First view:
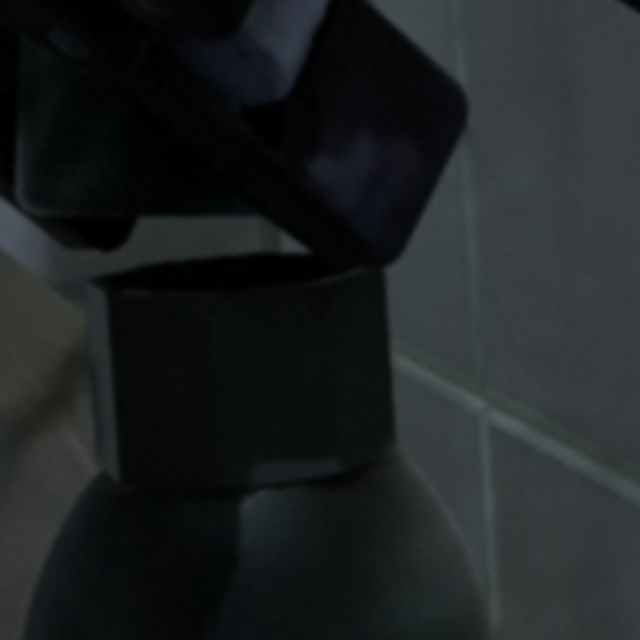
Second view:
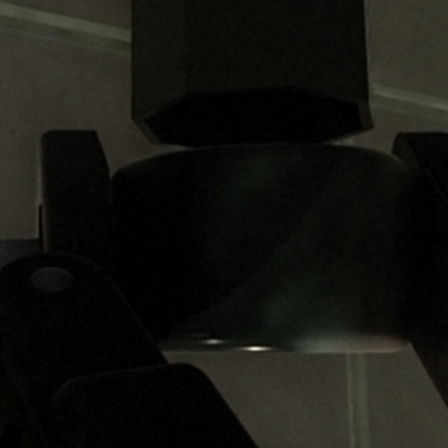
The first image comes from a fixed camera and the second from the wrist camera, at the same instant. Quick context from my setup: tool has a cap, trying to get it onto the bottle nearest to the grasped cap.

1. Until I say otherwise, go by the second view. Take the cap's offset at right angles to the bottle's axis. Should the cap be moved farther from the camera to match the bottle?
Yes
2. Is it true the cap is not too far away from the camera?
Yes
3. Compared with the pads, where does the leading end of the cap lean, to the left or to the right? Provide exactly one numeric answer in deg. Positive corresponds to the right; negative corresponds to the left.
-1
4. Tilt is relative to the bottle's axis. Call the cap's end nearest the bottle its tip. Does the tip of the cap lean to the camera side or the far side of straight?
It leans to the camera side, by 7°.
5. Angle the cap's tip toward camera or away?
away
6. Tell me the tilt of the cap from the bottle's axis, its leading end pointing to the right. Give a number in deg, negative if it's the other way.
0
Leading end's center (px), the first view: x=193, y=216
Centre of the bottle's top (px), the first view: x=231, y=271
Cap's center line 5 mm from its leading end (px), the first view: x=194, y=167
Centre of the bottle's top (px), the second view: x=255, y=124
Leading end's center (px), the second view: x=255, y=162
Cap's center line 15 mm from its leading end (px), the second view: x=259, y=284
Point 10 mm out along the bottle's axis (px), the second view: x=257, y=200
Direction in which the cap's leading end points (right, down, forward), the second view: [0.00, -0.99, 0.11]
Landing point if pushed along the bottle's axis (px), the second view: x=254, y=112
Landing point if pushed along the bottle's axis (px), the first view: x=198, y=279
